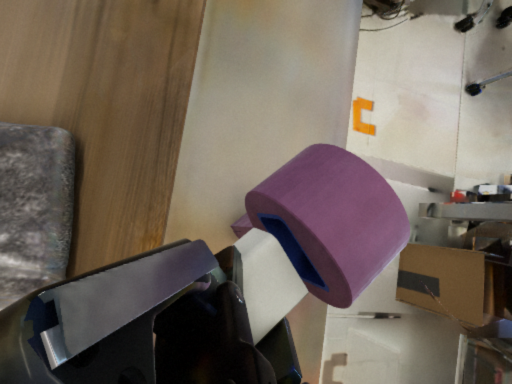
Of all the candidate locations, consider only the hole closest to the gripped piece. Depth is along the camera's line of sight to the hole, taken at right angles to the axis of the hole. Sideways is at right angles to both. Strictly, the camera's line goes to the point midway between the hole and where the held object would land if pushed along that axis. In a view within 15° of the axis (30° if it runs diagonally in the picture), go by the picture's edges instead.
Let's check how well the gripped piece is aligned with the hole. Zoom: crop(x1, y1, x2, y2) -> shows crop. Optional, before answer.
crop(230, 200, 350, 320)
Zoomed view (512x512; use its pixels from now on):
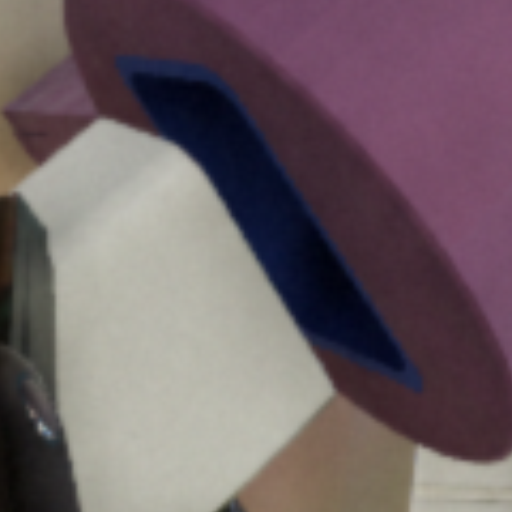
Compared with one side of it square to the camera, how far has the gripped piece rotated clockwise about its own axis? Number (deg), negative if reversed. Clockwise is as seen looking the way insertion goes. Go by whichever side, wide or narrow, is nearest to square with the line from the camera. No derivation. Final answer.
31
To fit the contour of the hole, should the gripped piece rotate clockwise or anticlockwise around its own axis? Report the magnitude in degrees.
6 degrees anticlockwise
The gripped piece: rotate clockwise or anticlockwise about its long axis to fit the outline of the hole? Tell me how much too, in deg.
6 degrees anticlockwise
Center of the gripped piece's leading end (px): x=220, y=252
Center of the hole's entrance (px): x=262, y=217
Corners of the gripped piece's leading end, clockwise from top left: x=95, y=109, x=189, y=145, x=353, y=405, x=244, y=339
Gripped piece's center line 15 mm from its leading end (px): x=123, y=339
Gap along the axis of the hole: 7 mm
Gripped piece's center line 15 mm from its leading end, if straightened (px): x=123, y=339
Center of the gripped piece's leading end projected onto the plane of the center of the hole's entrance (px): x=260, y=215
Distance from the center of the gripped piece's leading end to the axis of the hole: 0 mm
